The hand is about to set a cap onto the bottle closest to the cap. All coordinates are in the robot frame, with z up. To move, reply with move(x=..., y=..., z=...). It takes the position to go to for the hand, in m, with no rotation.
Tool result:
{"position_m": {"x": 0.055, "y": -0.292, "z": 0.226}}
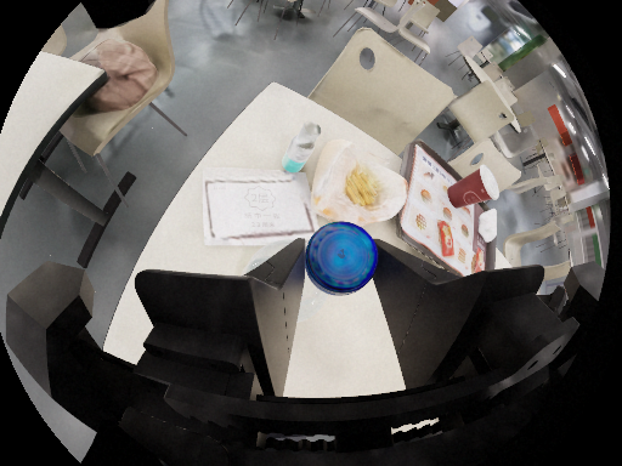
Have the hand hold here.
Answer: move(x=0.055, y=-0.292, z=0.226)
